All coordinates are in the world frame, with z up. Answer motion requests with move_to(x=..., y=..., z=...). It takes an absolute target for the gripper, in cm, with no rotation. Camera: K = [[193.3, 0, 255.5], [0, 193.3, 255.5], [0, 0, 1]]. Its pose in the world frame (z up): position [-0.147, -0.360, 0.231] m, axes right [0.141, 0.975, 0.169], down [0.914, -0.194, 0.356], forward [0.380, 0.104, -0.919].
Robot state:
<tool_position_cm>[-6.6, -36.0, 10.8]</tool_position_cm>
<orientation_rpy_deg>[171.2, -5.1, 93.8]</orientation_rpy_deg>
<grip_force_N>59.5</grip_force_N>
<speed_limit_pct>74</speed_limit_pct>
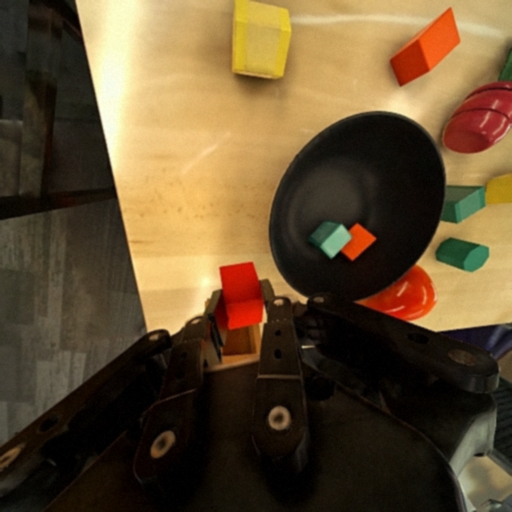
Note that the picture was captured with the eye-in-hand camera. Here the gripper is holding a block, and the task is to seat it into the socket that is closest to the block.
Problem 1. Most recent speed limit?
74%
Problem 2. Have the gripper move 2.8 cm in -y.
move_to(x=-6.6, y=-38.8, z=10.8)
